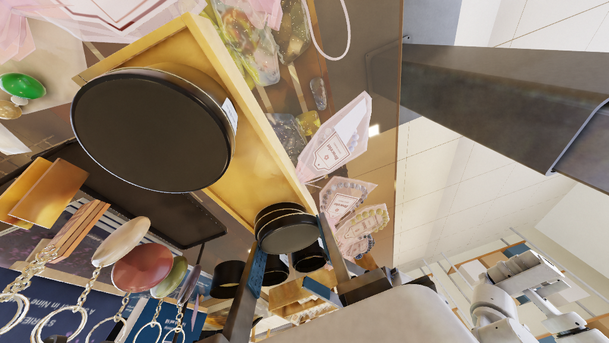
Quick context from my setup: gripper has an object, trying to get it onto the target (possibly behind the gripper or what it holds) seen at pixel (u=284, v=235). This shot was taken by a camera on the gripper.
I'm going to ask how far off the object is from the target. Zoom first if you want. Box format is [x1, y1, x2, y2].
[240, 160, 370, 290]
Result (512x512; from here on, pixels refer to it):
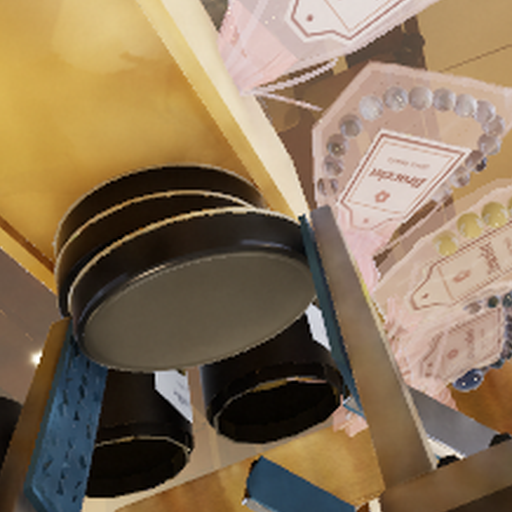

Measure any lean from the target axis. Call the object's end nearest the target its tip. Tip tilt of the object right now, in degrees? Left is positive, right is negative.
+3°

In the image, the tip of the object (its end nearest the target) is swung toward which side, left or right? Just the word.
left

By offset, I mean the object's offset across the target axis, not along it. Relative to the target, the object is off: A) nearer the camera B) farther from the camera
A

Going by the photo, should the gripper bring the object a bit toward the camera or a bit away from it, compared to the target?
A bit away from the camera, 16.0 mm.

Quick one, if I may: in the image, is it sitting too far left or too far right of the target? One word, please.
right

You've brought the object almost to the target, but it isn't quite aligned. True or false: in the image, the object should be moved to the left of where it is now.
True

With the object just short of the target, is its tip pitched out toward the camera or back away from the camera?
Out toward the camera

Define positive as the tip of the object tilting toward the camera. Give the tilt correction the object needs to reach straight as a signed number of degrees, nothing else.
-7
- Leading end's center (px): x=196, y=280
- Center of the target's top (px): x=173, y=295
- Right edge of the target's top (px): x=282, y=275
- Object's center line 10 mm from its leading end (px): x=203, y=315
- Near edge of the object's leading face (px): x=189, y=212
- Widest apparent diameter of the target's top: 226 px
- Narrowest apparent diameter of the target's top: 129 px
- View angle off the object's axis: 63 deg
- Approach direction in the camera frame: [-0.20, -0.59, 0.78]
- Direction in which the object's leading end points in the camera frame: [-0.26, -0.68, 0.69]
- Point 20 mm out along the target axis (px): x=181, y=360
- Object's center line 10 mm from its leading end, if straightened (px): x=201, y=313
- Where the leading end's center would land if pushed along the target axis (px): x=192, y=258
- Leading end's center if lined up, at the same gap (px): x=176, y=317
